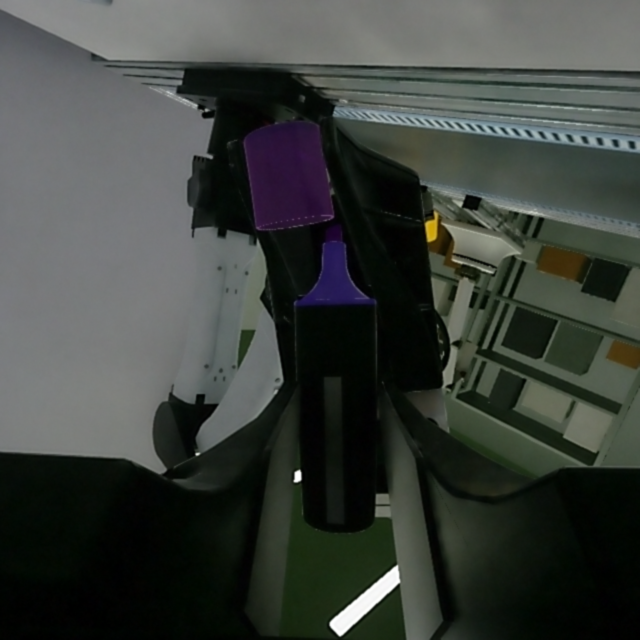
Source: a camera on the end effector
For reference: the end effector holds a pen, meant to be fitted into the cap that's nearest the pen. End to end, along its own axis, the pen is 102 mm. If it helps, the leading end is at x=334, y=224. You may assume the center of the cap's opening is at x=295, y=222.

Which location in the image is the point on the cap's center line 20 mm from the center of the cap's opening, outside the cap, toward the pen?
x=303, y=281
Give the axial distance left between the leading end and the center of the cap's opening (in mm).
2.5 mm
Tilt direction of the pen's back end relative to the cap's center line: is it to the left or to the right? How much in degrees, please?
left, 7°
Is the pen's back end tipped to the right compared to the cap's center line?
no
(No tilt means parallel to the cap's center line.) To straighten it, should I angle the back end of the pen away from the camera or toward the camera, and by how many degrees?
Away from the camera, 5 degrees
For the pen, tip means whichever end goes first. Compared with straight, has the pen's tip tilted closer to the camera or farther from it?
Farther from the camera.
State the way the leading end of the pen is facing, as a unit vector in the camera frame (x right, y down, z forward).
[-0.02, -1.00, 0.02]
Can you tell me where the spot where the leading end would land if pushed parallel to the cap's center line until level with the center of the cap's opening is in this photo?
x=332, y=216
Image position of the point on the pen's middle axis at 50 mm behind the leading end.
x=336, y=372
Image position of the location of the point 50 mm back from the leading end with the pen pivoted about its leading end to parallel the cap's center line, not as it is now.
x=354, y=368
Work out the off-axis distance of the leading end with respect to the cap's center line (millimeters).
13.0 mm
